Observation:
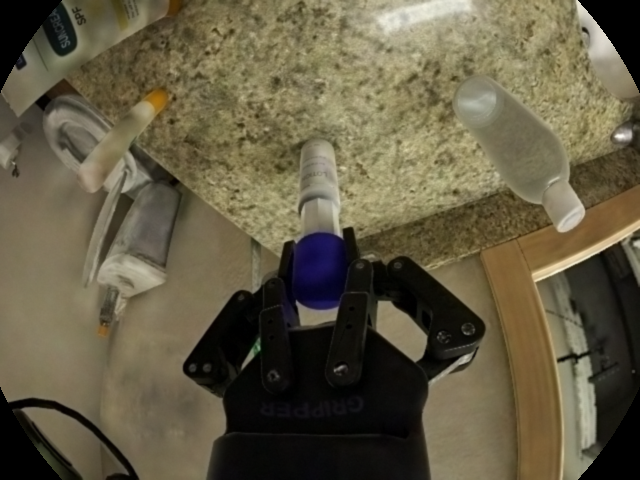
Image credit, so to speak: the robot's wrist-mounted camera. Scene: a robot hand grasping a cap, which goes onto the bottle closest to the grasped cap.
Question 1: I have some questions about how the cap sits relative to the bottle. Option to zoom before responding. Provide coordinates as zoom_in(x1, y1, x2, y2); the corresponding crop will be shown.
zoom_in(220, 150, 410, 340)
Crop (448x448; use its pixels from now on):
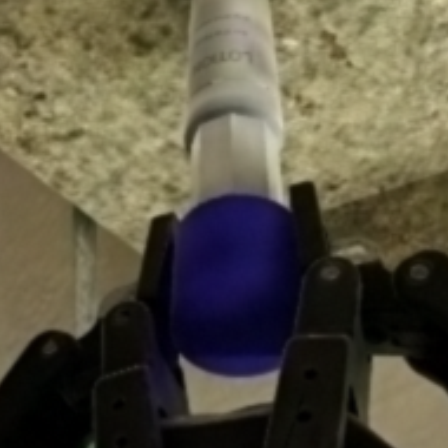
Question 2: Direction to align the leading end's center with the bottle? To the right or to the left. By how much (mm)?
Left, 0.6 mm
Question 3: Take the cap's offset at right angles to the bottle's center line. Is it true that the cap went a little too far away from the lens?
No
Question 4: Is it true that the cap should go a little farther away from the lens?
Yes
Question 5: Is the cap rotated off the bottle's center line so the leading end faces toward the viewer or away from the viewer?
Away
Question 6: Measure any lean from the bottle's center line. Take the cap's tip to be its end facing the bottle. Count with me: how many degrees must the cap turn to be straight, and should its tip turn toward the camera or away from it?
13 degrees, toward the camera.
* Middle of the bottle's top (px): (236, 220)
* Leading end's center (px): (239, 242)
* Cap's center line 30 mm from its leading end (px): (241, 330)
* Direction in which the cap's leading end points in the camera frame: [-0.02, -0.68, 0.73]
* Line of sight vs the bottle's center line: 57°
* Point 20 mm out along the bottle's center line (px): (238, 275)
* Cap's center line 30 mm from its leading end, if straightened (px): (242, 342)
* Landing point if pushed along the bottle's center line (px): (237, 192)
